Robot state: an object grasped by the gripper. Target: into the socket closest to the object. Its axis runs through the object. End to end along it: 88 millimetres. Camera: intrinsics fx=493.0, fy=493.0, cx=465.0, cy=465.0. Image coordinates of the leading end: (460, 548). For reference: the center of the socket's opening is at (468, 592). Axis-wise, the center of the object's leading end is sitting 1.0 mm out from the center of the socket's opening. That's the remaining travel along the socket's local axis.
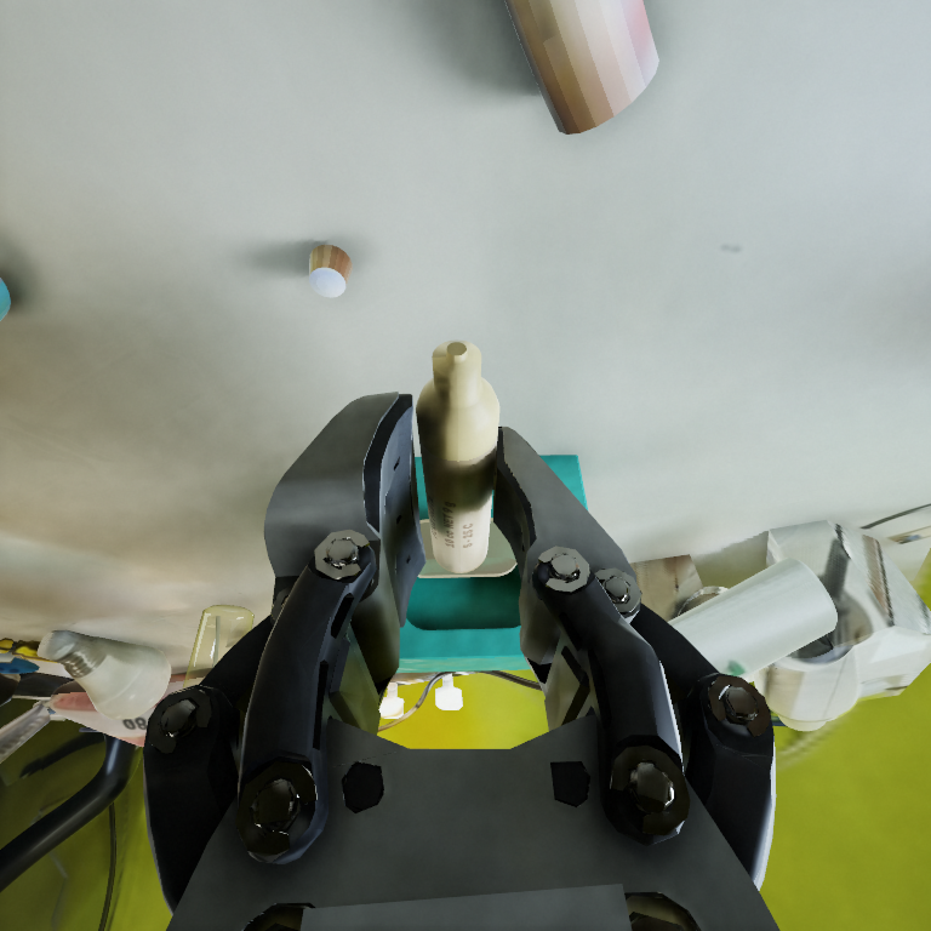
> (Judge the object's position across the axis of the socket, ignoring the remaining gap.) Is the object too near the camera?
No
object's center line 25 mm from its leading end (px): (459, 512)
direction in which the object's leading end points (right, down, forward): [0.00, 0.57, 0.82]
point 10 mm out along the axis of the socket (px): (468, 580)
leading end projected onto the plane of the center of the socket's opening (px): (460, 549)
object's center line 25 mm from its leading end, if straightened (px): (459, 512)
